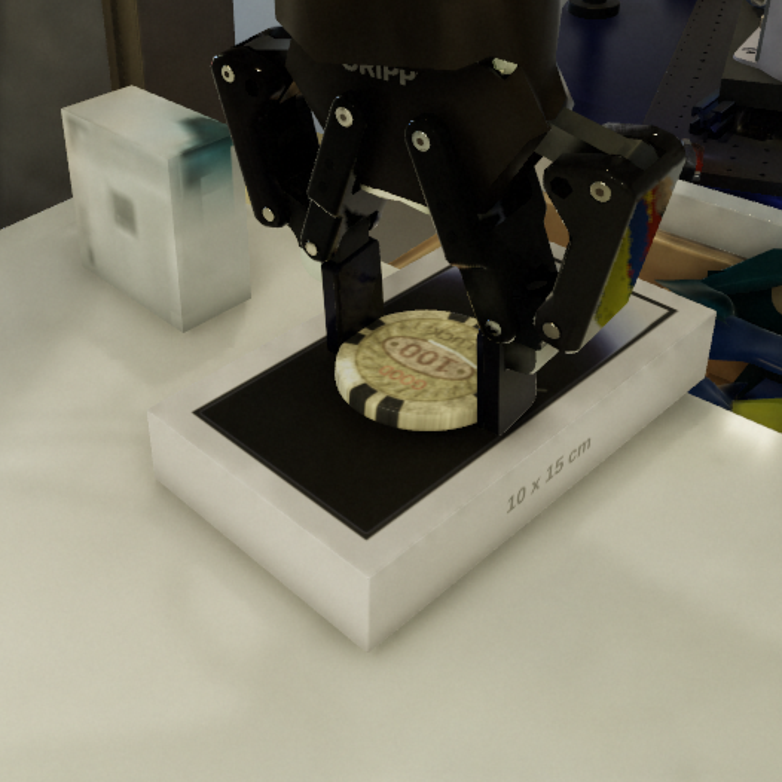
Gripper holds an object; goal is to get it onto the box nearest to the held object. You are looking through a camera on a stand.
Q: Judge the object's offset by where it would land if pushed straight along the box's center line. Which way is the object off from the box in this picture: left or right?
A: left

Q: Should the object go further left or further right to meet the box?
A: right

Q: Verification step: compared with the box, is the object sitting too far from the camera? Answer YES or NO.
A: NO

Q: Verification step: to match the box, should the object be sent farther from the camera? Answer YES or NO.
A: YES
